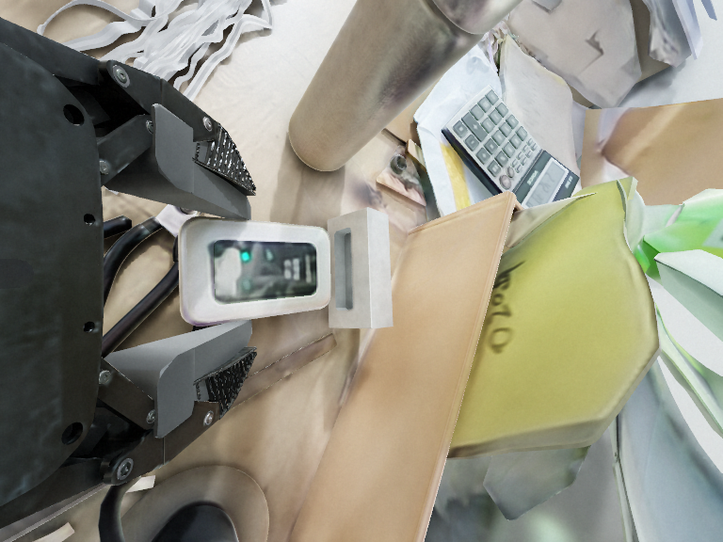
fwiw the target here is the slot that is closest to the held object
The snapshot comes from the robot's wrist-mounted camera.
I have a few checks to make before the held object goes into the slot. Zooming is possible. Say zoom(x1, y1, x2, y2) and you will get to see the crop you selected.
zoom(130, 200, 380, 450)
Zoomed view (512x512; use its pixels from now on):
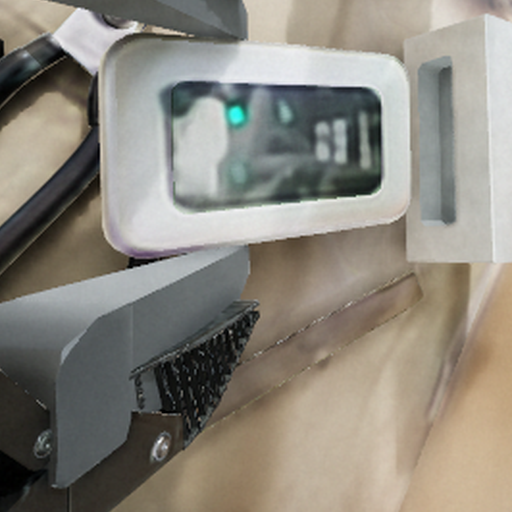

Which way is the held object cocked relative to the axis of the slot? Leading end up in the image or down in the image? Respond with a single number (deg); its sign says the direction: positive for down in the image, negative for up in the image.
-7

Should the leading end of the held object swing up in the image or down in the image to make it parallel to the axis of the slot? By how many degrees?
7 deg down

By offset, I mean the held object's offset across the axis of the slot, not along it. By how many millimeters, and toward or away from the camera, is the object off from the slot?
8 mm away from the camera.

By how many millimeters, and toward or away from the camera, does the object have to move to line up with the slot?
8 mm toward the camera.

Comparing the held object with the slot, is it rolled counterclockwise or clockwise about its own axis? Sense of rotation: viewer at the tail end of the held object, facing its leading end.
Clockwise

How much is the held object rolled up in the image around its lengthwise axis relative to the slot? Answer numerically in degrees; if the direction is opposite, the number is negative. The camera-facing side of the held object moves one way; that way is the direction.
-7

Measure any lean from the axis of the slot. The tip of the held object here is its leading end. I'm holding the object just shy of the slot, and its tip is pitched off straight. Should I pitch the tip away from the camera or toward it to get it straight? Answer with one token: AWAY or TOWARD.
AWAY

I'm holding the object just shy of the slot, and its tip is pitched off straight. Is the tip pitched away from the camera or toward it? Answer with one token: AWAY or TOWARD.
TOWARD
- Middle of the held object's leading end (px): (402, 138)
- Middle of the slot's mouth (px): (436, 140)
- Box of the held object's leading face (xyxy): [390, 68, 414, 206]
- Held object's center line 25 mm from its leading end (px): (342, 139)
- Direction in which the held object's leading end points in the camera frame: [0.75, -0.03, 0.66]
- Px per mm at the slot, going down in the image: 2.6
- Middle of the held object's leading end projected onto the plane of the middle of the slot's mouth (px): (422, 140)
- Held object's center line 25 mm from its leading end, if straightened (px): (348, 131)
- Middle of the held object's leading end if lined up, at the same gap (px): (416, 138)
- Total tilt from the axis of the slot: 10 deg
